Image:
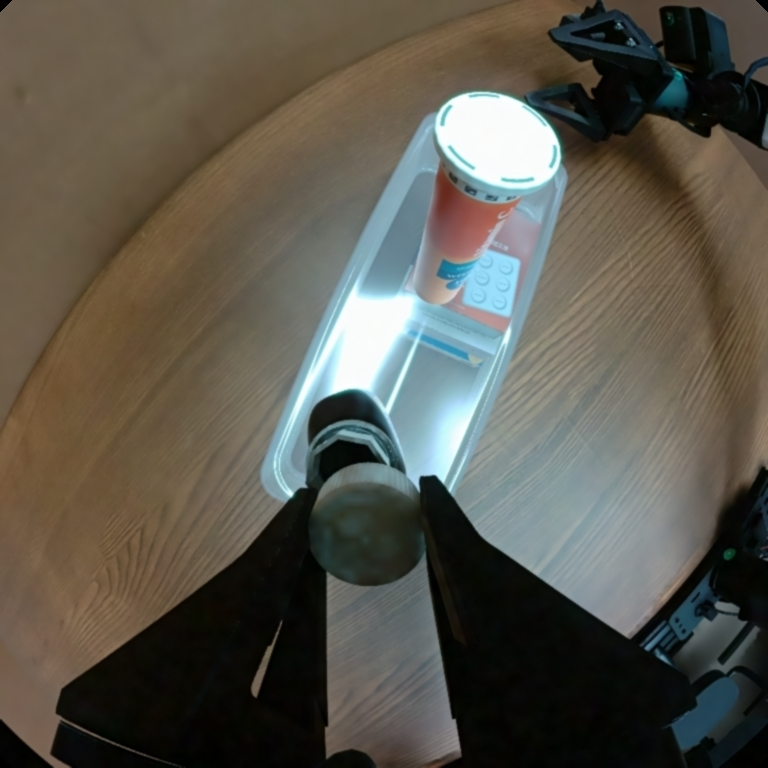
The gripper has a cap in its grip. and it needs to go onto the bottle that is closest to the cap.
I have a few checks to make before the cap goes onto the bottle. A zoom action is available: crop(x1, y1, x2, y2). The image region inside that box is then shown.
crop(260, 360, 480, 580)
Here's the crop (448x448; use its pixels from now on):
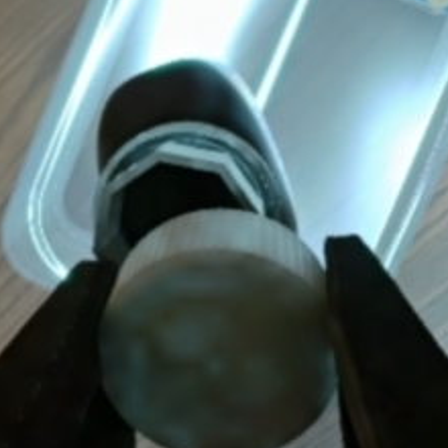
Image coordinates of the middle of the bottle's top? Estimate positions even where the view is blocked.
(176, 236)
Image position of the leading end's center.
(223, 312)
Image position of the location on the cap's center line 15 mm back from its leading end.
(217, 363)
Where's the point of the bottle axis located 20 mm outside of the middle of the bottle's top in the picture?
(157, 275)
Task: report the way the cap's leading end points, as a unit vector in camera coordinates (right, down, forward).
[0.01, -0.07, 1.00]
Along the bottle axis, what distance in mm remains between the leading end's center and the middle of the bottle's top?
Unclear from nearly end-on: roughly 0 to 10 mm. A look from the side would help.
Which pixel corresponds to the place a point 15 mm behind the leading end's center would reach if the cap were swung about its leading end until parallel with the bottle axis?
(217, 352)
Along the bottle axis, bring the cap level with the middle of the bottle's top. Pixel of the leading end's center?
(224, 303)
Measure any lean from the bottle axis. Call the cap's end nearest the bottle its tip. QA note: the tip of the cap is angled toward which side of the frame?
Left
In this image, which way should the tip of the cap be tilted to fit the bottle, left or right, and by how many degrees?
Right, 2 degrees
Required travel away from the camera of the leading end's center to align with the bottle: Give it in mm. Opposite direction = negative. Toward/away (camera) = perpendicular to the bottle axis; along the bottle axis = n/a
-7.5
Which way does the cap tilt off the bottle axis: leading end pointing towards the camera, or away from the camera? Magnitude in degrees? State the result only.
towards, 6 deg
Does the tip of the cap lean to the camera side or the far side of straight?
It leans to the camera side, by 6°.
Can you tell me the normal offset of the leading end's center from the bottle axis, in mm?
11.7 mm
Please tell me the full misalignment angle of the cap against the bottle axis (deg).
6 deg
